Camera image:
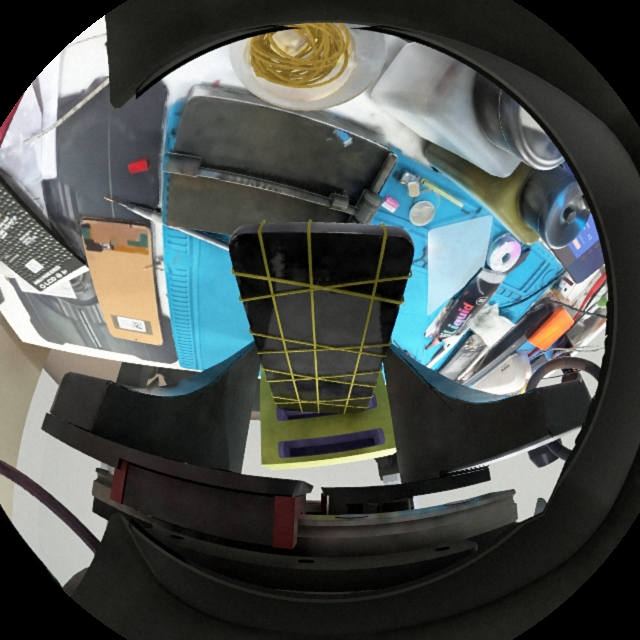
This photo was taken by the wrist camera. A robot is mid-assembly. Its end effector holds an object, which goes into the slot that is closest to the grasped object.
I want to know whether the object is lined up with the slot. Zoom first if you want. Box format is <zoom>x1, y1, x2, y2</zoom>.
<zoom>160, 100, 510, 450</zoom>
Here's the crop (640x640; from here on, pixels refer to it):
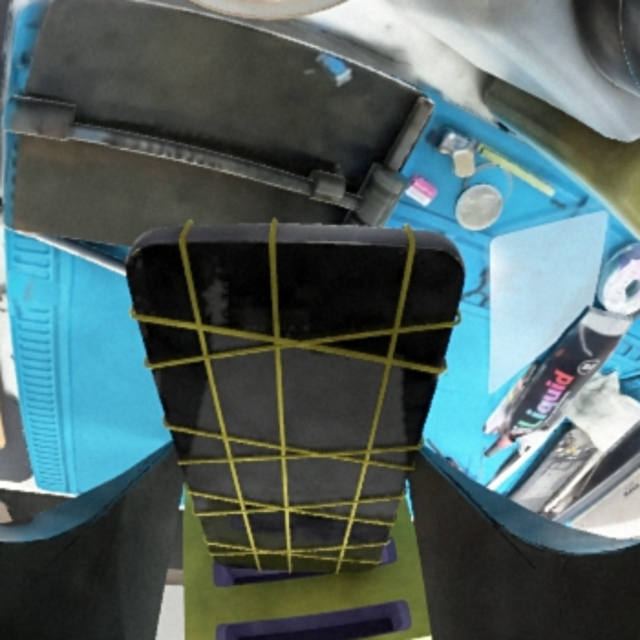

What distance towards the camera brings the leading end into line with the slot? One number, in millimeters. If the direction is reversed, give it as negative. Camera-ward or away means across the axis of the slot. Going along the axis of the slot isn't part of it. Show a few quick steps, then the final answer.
Leading end at (295, 564), slot at (304, 562)
Gap along the axis ≈ 2.7 mm
Pushed straight in, it lands at (296, 566)
Its miss has a component of 2.1 px towards the camera
Scale that way ≈ 1.94 px/mm
Offset = 2.1 / 1.94 = 1.1 mm
Final answer: -1.1

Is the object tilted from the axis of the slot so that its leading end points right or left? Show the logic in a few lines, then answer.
Leading end at (295, 564)
50 mm back along its center line: (295, 513)
If it were straight, that would be at (285, 520)
The difference has a component of 11.3 px right
At about 2.65 px/mm, that's 11.3 / 2.65 = 4.3 mm
Its rear end leans asin(4.3 / 50) = 5° that way, so its leading end points left
Final answer: Left

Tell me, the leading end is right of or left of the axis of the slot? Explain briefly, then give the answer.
Leading end at (295, 564), slot at (304, 562)
Gap along the axis ≈ 2.7 mm
Pushed straight in, it lands at (296, 566)
Its miss has a component of 8.8 px left
Scale that way ≈ 2.11 px/mm
Offset = 8.8 / 2.11 = 4.2 mm
Final answer: Left

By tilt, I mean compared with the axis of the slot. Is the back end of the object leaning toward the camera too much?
No

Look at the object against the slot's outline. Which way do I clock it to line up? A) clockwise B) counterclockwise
B

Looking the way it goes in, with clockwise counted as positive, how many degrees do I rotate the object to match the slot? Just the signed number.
-9

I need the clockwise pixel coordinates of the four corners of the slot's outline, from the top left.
(221, 559), (384, 537), (389, 562), (222, 585)

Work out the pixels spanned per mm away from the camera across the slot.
1.9

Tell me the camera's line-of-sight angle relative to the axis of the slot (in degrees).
20

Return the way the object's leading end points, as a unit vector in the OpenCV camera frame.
[0.01, 0.68, 0.73]

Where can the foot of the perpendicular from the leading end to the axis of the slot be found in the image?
(304, 560)
